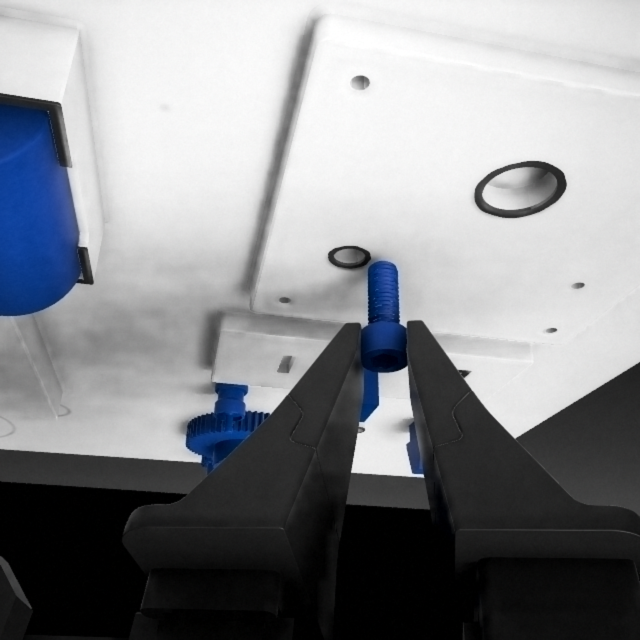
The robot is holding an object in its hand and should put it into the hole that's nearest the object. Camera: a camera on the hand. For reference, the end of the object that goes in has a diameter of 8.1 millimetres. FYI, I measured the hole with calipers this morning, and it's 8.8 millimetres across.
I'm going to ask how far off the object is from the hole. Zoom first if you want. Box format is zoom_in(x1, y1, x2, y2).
zoom_in(290, 220, 470, 400)
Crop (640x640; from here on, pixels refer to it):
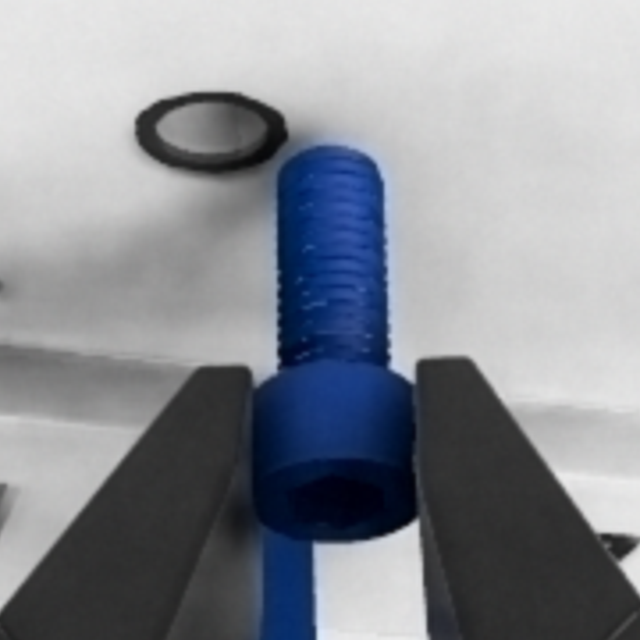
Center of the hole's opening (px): (211, 132)
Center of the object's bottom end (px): (329, 177)
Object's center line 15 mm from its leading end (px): (333, 343)
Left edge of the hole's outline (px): (154, 134)
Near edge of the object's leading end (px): (330, 145)
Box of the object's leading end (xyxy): [276, 145, 383, 209]
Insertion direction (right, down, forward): [0.01, -0.89, 0.45]
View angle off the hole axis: 58°
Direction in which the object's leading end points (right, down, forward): [0.03, -0.84, 0.54]
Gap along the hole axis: 4.8 mm
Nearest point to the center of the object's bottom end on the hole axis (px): (211, 186)
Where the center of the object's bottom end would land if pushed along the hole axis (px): (328, 124)

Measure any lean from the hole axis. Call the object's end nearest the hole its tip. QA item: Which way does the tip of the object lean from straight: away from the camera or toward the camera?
The tip leans 6° away from the camera.

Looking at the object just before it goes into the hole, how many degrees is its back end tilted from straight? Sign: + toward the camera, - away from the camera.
+6°
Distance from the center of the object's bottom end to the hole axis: 9.1 mm
